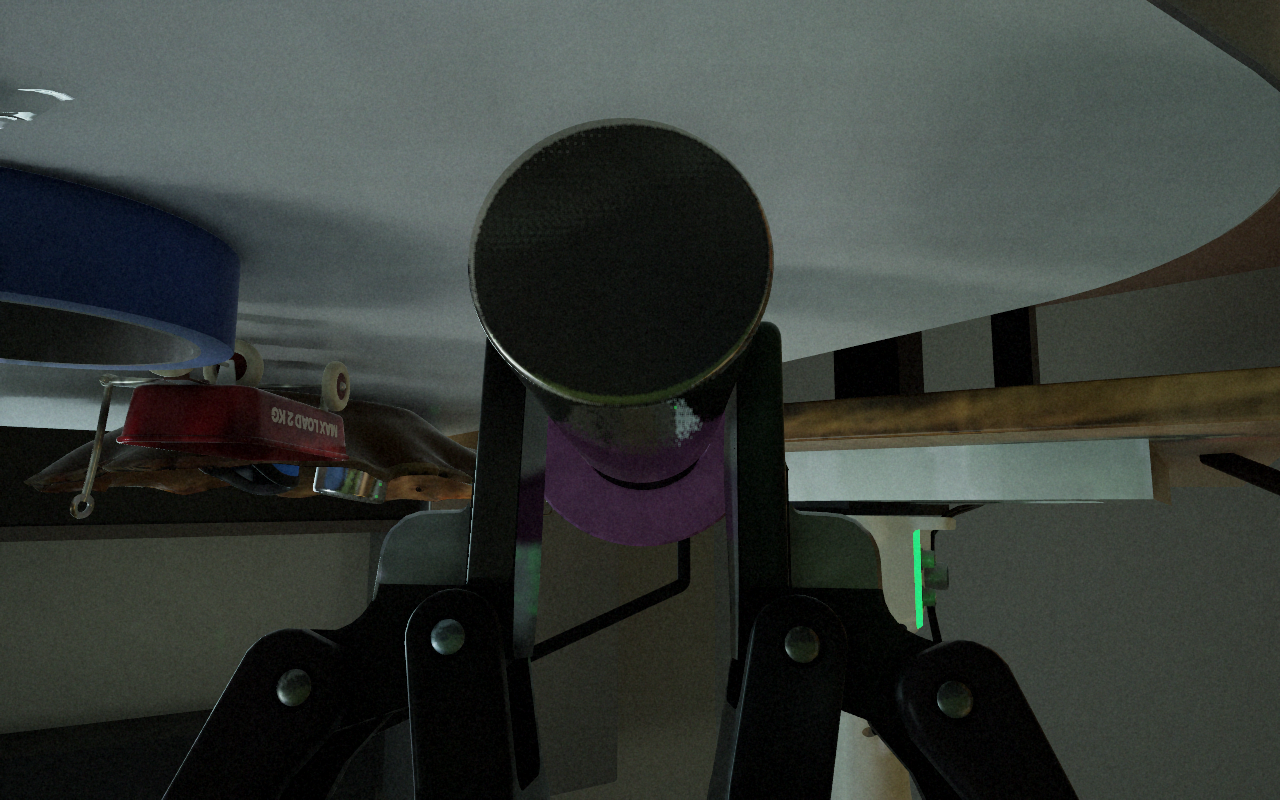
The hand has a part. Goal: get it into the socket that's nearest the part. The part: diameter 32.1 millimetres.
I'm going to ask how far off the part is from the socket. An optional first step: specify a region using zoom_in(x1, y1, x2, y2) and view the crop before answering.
zoom_in(440, 210, 810, 580)
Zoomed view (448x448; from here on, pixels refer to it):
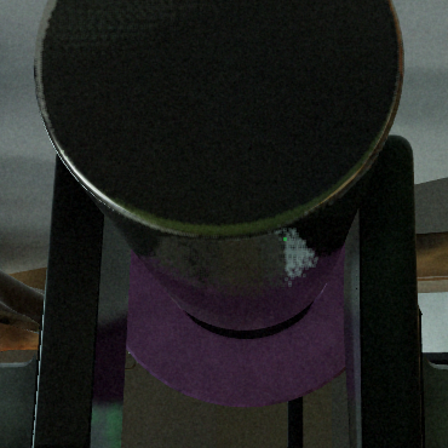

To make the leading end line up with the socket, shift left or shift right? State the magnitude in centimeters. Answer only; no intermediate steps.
Right, 0.02 cm

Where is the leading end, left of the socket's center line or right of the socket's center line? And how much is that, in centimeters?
Left, 0.02 cm

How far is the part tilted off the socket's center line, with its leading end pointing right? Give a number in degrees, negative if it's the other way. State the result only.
1

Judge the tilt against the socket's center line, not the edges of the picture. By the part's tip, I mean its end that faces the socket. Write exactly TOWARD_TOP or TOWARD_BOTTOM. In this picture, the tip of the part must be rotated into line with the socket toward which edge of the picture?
TOWARD_TOP

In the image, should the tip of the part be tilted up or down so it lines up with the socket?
up

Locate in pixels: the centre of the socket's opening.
x=245, y=252

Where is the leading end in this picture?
x=243, y=234

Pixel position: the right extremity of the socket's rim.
x=331, y=252

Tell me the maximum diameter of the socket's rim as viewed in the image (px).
172 px

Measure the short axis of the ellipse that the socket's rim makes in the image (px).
169 px

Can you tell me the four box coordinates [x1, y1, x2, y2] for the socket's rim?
[160, 168, 331, 338]

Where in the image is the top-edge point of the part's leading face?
x=243, y=142

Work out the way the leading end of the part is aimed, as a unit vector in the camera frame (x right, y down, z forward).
[0.03, 0.19, 0.98]

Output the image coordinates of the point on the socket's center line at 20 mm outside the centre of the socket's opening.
x=245, y=239

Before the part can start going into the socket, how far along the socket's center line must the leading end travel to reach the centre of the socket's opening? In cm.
Hard to tell when looking along the axis: probably 2.10 to 4.10 cm. A look from the side would help.

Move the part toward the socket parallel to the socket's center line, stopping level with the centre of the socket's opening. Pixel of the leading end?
x=244, y=255
